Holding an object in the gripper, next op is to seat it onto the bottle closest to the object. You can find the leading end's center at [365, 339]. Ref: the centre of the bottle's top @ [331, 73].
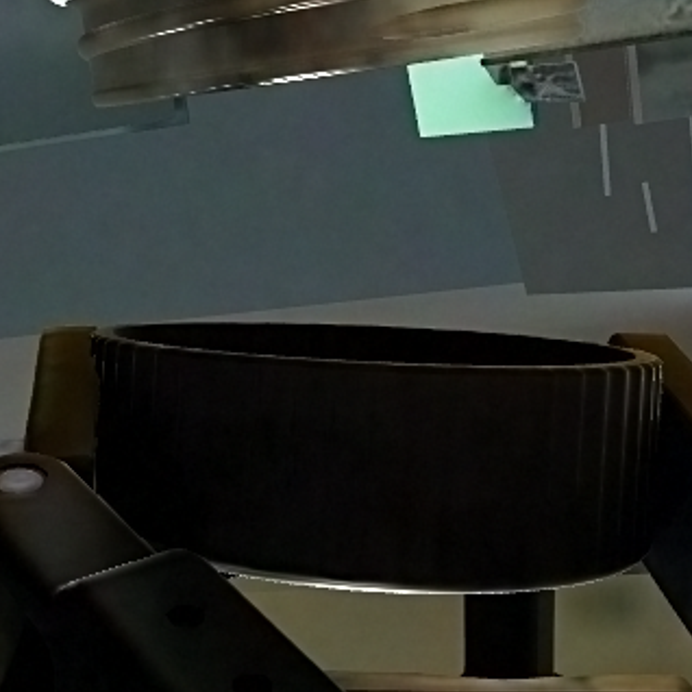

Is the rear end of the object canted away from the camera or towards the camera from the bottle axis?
Towards
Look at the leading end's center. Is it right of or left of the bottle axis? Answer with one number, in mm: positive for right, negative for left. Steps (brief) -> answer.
Leading end at [365, 339], bottle at [331, 73]
Gap along the axis ≈ 32.5 mm
Pushed straight on, it lands at [335, 73]
Its miss has a component of 4.2 px right
Scale that way ≈ 8.51 px/mm
Offset = 4.2 / 8.51 = 0.5 mm
So: 0.5
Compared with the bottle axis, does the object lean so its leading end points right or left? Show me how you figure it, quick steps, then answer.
Leading end at [365, 339]
30 mm back along its center line: [354, 579]
If it were straight, that would be at [391, 568]
The difference has a component of 37.7 px left
At about 8.07 px/mm, that's 37.7 / 8.07 = 4.7 mm
Its rear end leans asin(4.7 / 30) = 9° that way, so its leading end points right
So: Right
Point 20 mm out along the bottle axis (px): [349, 237]
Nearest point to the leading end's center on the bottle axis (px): [360, 335]
